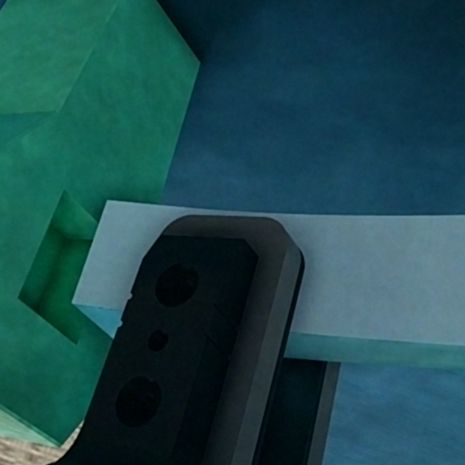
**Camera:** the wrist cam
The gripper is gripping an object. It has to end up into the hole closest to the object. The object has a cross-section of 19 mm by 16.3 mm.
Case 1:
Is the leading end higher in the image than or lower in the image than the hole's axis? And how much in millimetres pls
Lower, 0.4 mm

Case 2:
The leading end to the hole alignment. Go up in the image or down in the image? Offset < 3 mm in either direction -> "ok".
ok

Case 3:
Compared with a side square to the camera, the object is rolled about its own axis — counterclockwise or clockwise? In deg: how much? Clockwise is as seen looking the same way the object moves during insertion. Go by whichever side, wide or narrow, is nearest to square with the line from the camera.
Clockwise, 26 degrees

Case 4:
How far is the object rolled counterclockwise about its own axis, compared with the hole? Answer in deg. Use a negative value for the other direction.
0

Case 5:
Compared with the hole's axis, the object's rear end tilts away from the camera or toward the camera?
Away

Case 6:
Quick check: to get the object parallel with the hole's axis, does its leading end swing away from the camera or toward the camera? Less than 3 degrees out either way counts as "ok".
ok

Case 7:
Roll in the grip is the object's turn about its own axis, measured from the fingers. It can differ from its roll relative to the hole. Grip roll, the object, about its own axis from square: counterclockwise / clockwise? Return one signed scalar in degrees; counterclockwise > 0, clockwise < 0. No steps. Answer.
0

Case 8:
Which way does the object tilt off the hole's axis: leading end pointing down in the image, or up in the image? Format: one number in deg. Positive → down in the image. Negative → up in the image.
+2

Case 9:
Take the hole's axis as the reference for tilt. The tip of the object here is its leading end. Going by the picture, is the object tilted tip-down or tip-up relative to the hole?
tip-down

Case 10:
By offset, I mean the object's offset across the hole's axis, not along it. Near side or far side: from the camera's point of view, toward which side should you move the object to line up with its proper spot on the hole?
Near side

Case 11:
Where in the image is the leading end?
(114, 272)

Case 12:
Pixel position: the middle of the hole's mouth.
(70, 267)

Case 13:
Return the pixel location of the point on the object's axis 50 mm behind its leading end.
(404, 282)

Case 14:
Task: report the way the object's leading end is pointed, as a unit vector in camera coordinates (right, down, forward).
[-0.85, 0.10, 0.52]

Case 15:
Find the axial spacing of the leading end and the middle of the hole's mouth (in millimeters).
5.9 mm

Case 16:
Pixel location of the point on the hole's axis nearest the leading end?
(97, 269)

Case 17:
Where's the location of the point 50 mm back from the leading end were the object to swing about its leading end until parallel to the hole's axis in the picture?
(400, 293)

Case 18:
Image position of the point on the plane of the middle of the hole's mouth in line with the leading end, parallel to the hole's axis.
(87, 270)
